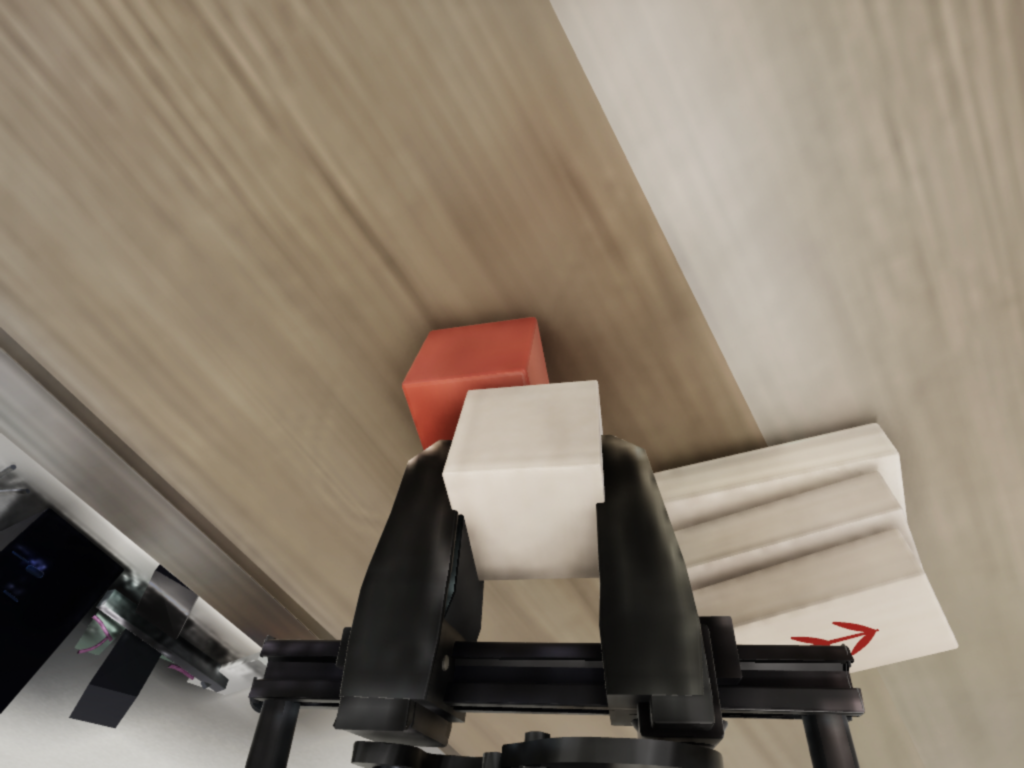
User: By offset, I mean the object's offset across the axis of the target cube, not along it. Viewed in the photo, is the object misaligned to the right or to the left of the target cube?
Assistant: Right

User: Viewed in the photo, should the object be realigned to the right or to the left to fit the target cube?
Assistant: Left

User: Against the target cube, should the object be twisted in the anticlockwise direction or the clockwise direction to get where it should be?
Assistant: anticlockwise

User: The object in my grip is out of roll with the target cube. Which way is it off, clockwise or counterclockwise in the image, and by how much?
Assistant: Clockwise, by 3°.

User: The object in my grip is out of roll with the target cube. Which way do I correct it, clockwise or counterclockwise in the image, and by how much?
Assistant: Counterclockwise, by 3°.
